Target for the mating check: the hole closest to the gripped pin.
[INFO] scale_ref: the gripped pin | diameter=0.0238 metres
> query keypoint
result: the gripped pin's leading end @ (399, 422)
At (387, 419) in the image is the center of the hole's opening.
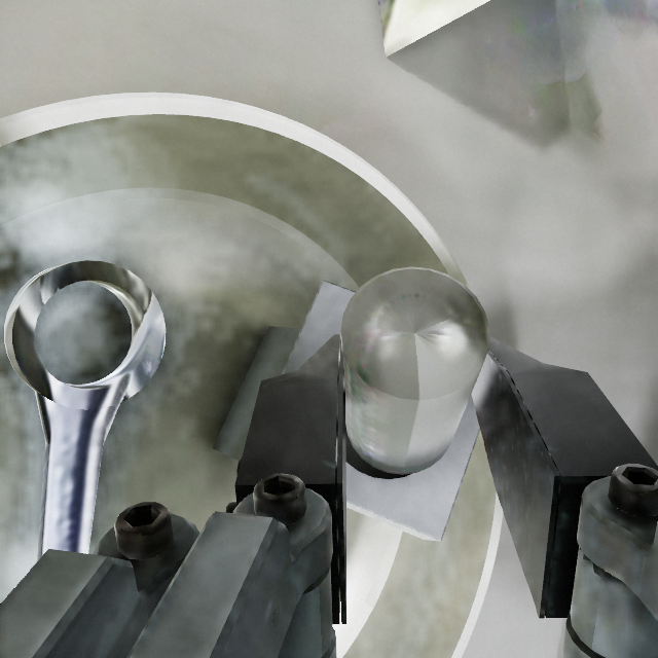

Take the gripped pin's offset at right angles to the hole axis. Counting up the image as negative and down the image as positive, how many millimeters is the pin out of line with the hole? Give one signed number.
+1 mm
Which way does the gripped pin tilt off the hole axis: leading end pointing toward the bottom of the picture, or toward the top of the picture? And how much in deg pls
Down, 10 deg
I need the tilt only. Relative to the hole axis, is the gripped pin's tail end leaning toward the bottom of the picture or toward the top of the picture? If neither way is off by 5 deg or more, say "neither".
Up
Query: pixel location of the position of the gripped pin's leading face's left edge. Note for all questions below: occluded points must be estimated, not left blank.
(345, 422)
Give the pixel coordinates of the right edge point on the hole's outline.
(445, 419)
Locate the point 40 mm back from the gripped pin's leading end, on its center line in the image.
(412, 345)
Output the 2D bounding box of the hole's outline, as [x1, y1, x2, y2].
[328, 362, 445, 479]
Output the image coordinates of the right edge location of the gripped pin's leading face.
(454, 421)
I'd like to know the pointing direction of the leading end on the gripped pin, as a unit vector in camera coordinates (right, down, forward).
[0.04, 0.44, 0.89]
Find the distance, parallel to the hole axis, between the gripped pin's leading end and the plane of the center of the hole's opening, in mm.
Can't tell exactly from nearly end-on: about 0 to 10 mm. A side view would settle it.
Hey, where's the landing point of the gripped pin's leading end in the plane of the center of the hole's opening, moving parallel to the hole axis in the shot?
(399, 423)
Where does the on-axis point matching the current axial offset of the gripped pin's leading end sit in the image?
(387, 417)
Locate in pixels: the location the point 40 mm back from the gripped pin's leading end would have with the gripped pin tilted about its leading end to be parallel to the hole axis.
(413, 385)
